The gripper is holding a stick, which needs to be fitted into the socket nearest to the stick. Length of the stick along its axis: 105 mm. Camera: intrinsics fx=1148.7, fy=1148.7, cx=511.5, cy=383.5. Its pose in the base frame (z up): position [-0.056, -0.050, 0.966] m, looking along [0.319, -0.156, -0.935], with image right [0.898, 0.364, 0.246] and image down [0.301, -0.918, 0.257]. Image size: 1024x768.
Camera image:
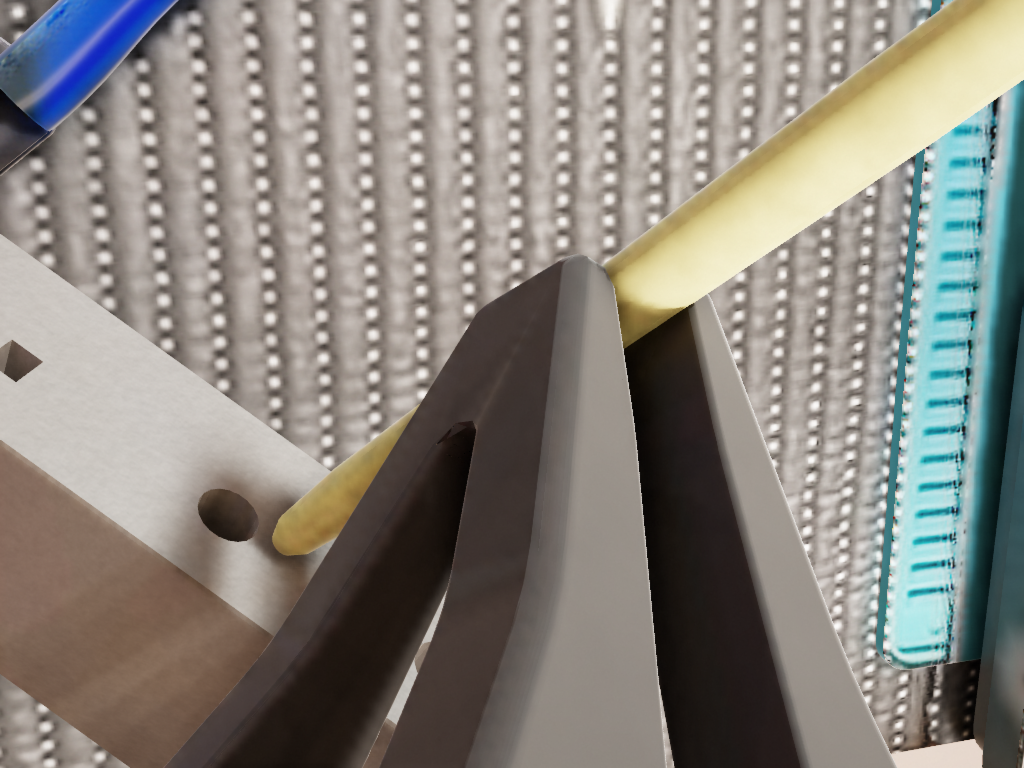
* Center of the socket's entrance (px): (228, 514)
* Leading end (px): (283, 542)
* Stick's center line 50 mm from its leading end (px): (560, 344)
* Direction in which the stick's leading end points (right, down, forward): [-0.59, 0.42, 0.69]
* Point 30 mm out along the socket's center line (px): (315, 345)
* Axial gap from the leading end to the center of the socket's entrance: 1.6 mm
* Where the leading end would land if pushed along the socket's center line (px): (279, 550)
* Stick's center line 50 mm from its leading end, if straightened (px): (468, 228)
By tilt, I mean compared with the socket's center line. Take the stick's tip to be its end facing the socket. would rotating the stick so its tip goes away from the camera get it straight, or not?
no
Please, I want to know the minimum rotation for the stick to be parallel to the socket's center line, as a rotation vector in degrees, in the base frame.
[-10, -6, 9]
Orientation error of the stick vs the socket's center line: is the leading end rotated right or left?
Left
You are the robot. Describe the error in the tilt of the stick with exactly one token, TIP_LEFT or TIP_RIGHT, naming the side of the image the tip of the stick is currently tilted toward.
TIP_LEFT
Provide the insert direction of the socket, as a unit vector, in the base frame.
[0.00, -0.83, -0.56]
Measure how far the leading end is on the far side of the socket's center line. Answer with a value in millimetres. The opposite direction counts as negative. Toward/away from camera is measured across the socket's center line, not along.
-1.2
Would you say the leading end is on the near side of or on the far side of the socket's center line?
Near side
